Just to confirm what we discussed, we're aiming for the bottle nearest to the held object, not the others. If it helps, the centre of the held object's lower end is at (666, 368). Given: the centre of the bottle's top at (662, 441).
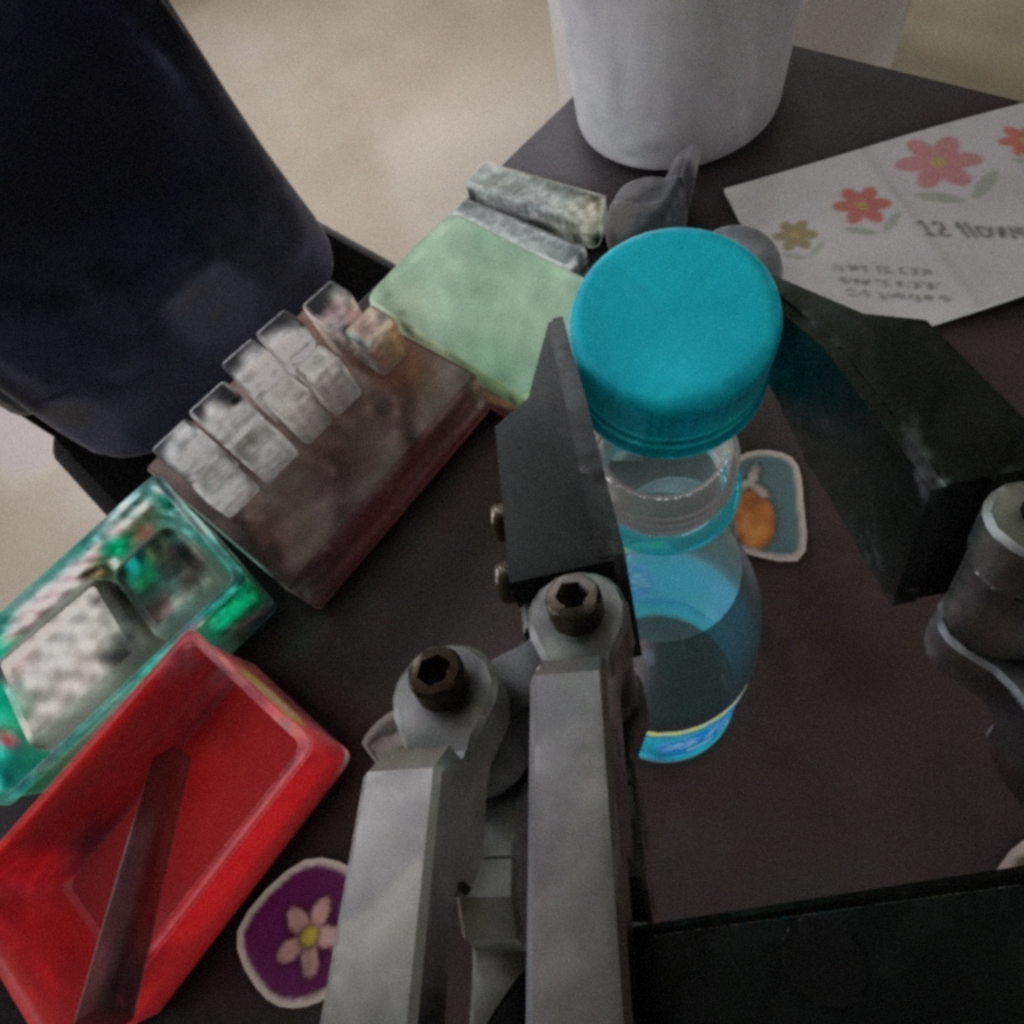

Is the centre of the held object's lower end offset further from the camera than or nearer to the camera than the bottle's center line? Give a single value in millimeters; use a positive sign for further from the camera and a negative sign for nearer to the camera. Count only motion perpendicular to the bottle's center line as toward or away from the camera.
9
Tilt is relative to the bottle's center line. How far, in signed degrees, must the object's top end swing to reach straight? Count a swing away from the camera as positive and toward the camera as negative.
+10°
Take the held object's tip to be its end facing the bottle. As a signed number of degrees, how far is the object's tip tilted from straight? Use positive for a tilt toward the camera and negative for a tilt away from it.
-10°
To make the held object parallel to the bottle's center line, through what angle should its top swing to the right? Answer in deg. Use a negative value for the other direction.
-3
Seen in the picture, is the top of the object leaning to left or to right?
right
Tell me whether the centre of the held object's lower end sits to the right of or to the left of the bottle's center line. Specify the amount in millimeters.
0 mm
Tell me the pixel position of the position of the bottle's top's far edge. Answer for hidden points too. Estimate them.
(664, 382)
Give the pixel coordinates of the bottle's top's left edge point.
(591, 440)
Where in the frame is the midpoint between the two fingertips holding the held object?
(647, 309)
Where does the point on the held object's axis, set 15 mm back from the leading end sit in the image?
(672, 320)
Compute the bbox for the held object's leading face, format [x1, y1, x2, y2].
[569, 283, 768, 460]
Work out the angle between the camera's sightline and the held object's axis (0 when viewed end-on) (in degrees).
27 degrees
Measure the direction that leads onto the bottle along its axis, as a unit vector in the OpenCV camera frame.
[0.19, 0.42, 0.89]
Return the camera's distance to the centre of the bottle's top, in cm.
11.4 cm
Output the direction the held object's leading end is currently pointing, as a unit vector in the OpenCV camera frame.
[0.17, 0.25, 0.95]
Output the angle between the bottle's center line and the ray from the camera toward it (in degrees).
31 degrees
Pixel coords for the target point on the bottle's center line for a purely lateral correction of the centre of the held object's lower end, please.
(663, 415)
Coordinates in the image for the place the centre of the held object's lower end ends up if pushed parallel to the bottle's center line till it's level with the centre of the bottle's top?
(665, 396)
